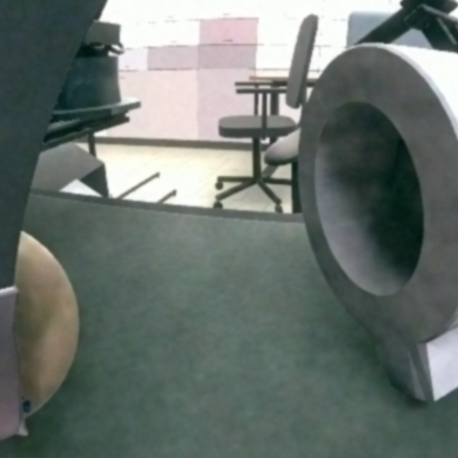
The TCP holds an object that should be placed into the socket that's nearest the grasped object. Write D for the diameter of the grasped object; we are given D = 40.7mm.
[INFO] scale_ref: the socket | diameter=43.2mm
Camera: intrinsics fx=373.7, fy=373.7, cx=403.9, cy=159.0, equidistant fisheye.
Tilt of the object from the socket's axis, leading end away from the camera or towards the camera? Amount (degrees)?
Away, 2°
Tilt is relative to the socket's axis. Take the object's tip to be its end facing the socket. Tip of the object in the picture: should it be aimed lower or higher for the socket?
lower
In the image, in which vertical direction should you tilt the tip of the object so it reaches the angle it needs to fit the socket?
Down
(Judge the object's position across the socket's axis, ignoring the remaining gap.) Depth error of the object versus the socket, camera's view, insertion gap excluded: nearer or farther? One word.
farther
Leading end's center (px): x=71, y=290
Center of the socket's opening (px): x=357, y=200
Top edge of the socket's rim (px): x=338, y=107
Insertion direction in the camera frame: [0.77, -0.09, 0.62]
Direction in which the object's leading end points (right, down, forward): [0.71, -0.24, 0.66]
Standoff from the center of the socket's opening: 63.2 mm
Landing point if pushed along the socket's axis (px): x=347, y=237
